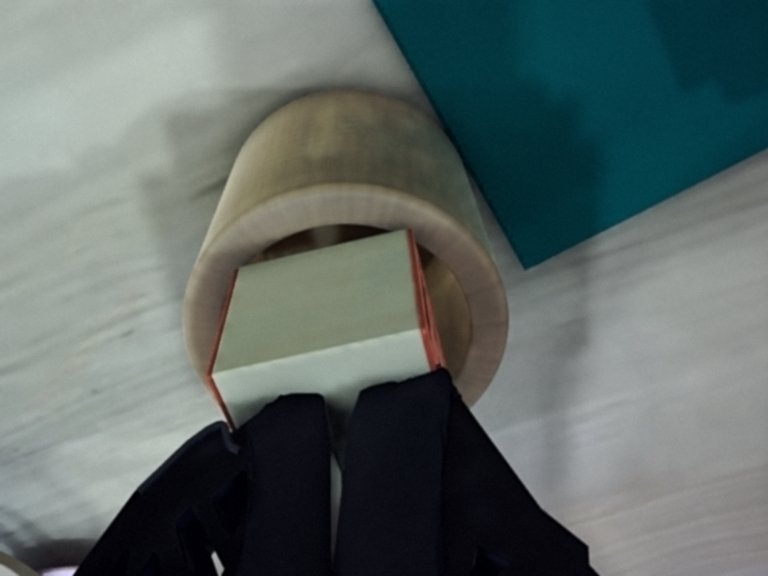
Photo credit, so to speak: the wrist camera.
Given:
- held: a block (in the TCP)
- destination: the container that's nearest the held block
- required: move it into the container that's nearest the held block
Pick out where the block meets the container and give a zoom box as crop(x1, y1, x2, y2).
crop(80, 110, 540, 570)
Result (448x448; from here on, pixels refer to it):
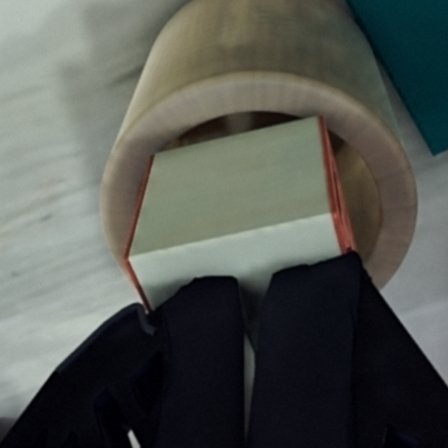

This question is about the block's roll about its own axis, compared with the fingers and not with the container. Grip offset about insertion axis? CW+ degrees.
-8°

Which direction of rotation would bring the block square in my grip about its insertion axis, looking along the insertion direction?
Clockwise

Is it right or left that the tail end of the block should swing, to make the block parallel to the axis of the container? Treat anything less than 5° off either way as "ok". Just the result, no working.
ok

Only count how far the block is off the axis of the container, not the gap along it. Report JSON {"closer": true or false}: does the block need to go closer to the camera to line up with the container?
{"closer": false}

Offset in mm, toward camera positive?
5 mm

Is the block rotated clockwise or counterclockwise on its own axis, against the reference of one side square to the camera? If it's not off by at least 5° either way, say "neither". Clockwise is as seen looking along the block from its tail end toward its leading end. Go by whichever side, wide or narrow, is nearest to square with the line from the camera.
Counterclockwise

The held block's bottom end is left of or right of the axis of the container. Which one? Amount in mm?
0 mm

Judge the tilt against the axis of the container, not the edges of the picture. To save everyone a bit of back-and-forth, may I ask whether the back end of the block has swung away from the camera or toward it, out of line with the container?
Away

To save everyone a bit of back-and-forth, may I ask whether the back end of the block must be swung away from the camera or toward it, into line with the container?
Toward

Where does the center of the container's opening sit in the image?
(260, 222)

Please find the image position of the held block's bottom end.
(258, 202)

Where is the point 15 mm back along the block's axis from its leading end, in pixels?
(257, 254)

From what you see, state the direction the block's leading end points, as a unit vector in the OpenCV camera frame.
[-0.03, -0.53, 0.85]

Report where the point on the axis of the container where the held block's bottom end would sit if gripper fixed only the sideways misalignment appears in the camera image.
(260, 225)

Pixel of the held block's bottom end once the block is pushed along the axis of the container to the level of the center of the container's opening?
(258, 199)

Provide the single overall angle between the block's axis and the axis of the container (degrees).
2
